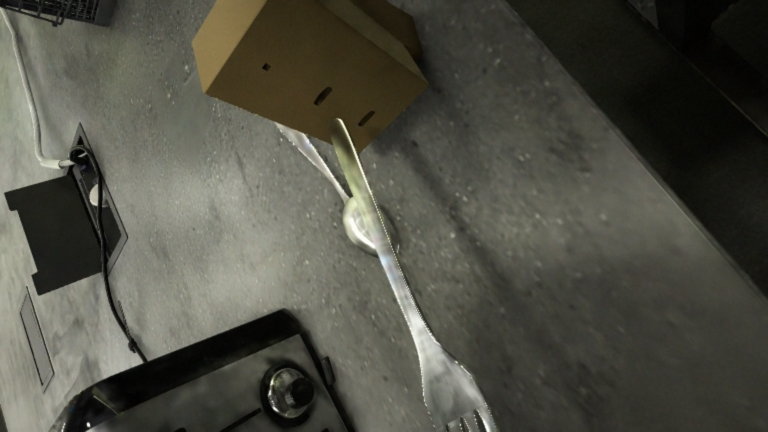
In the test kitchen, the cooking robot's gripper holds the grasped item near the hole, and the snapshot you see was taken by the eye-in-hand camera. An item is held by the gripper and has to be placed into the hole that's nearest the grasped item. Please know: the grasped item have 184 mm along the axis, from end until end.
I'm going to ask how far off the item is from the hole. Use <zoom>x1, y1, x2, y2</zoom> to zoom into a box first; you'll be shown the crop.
<zoom>280, 70, 400, 190</zoom>
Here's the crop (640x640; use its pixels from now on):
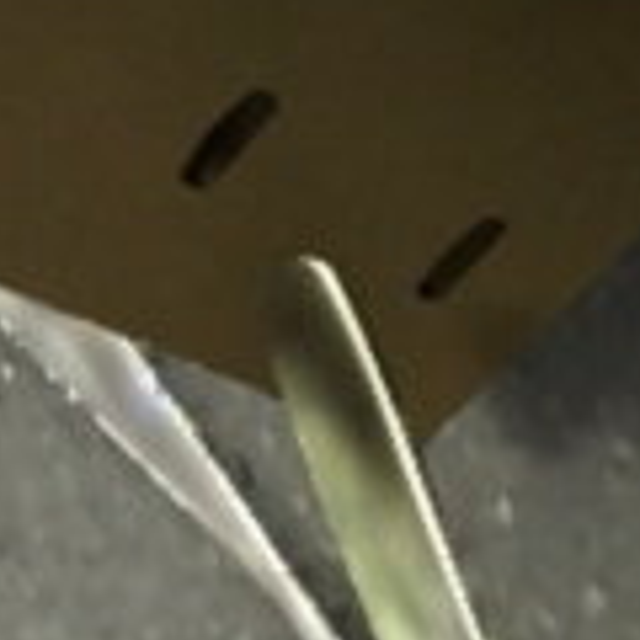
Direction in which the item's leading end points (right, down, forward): [-0.33, -0.74, 0.58]

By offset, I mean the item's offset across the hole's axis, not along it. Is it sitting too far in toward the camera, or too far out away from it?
Too far out away from it

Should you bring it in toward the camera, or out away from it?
In toward the camera
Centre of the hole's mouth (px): (227, 138)
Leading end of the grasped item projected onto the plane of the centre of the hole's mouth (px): (238, 170)

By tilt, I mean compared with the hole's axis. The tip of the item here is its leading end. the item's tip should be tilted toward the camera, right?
yes

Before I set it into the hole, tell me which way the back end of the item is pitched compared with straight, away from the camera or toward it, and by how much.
Toward the camera by 7°
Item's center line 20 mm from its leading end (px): (340, 405)
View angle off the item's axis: 39°
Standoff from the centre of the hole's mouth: 15.4 mm
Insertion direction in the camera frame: [-0.36, -0.80, 0.47]
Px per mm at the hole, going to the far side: 7.7
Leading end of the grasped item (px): (284, 275)
